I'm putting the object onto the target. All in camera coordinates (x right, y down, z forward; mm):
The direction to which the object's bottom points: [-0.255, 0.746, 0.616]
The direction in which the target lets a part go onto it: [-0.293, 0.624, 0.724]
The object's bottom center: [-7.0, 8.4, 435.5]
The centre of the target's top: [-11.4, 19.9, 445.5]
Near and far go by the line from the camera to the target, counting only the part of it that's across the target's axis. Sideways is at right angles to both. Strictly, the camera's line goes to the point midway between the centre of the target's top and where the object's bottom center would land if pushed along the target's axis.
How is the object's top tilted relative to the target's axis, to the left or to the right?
Left
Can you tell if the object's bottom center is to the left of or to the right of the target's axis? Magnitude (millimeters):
Left, 0.8 mm
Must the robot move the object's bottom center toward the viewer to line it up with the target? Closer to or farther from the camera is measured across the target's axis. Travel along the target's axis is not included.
Yes
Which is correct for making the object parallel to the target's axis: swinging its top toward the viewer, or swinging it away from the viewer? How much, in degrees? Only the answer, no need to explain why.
Toward, 8°
